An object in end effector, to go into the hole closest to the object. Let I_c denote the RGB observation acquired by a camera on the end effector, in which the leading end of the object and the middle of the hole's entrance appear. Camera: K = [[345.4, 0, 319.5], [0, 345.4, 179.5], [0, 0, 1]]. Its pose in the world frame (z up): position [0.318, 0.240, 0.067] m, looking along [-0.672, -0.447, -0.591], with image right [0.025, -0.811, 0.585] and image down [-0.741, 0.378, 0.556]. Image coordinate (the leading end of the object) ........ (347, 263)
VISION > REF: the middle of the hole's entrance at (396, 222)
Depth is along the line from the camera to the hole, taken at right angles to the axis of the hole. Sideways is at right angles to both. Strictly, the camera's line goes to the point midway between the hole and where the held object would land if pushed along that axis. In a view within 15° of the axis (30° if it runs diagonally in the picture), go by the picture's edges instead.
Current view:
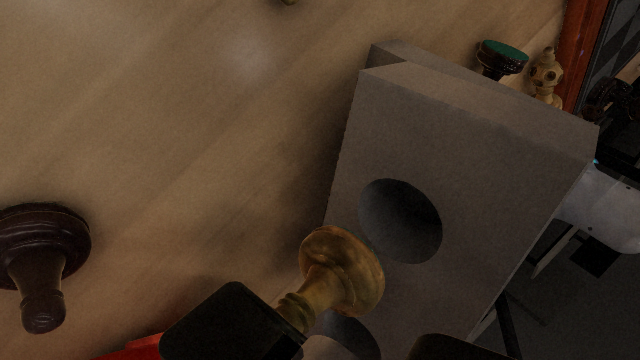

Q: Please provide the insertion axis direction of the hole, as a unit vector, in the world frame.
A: [-0.22, -0.94, -0.24]
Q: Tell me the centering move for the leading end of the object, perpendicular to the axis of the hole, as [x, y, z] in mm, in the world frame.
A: [10.9, -3.7, 4.5]
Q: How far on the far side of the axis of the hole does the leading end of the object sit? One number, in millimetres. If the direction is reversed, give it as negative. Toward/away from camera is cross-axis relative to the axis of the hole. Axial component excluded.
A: 12.4
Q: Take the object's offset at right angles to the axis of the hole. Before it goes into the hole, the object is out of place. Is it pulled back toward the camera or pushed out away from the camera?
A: Pushed out
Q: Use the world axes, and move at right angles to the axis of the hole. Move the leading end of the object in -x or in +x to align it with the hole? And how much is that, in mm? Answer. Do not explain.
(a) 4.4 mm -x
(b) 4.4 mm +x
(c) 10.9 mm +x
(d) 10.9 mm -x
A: c
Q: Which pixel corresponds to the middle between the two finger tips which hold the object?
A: (202, 345)
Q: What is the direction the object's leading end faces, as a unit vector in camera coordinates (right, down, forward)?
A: [0.62, -0.38, 0.69]
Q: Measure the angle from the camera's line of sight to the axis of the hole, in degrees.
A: 38°
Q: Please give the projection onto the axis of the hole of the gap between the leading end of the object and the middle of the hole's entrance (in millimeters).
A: 20.5 mm
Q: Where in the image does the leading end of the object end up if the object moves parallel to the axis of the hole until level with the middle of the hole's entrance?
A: (376, 237)
